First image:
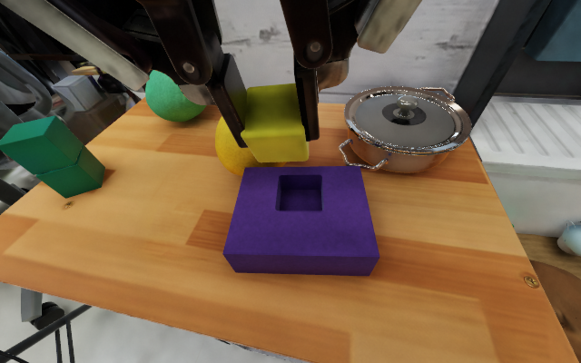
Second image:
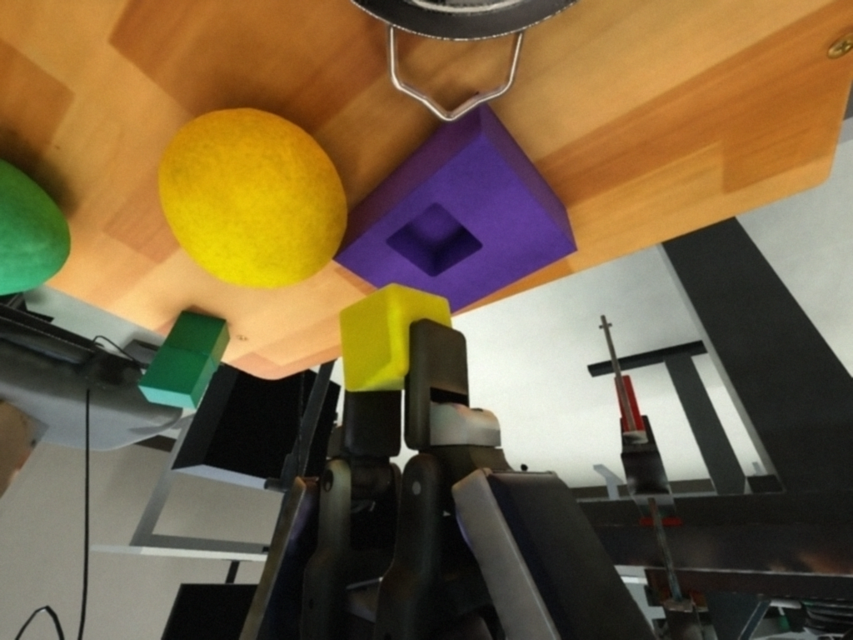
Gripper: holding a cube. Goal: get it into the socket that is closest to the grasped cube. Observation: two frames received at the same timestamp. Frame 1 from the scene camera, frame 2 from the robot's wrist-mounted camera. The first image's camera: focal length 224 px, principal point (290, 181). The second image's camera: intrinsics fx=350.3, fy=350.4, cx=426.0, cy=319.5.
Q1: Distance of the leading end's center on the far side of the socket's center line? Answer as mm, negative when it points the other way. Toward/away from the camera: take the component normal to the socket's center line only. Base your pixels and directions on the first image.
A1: +11.6
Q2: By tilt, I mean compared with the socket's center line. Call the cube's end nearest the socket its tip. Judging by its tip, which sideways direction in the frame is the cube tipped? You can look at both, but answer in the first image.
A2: Right
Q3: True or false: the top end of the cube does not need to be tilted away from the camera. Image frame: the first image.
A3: False
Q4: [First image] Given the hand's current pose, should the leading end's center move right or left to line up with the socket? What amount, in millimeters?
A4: Right, 7.0 mm
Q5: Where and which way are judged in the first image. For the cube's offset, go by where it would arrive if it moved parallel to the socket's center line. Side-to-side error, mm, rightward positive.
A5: -7.0 mm
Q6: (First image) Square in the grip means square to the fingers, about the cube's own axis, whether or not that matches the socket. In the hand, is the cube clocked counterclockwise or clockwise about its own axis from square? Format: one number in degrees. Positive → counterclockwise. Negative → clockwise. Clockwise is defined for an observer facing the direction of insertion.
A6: -4
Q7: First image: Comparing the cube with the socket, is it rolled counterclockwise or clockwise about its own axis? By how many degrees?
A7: Clockwise, 2°
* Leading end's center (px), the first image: (284, 140)
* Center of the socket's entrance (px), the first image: (299, 191)
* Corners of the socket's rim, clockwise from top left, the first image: (278, 175), (322, 174), (324, 211), (274, 210)
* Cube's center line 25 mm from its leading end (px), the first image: (274, 113)
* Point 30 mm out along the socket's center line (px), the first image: (297, 158)
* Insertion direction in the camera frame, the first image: [0.07, 0.66, 0.75]
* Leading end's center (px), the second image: (393, 303)
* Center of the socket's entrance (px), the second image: (434, 244)
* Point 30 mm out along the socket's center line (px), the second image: (431, 299)
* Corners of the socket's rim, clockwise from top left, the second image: (383, 241), (436, 200), (485, 246), (432, 278)
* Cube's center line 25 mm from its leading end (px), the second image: (402, 371)
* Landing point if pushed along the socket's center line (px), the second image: (402, 239)
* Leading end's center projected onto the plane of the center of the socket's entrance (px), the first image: (288, 179)
